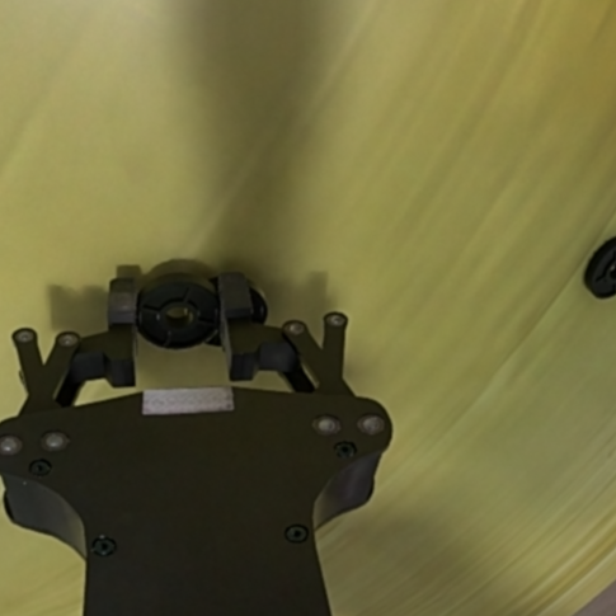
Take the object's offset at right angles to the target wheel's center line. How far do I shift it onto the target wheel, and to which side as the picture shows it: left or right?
15.2 mm to the right
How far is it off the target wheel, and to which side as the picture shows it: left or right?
15.2 mm to the left
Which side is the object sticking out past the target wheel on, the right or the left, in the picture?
left
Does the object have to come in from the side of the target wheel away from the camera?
No
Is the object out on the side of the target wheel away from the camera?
No
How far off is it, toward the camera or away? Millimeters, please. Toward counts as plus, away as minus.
+11.0 mm
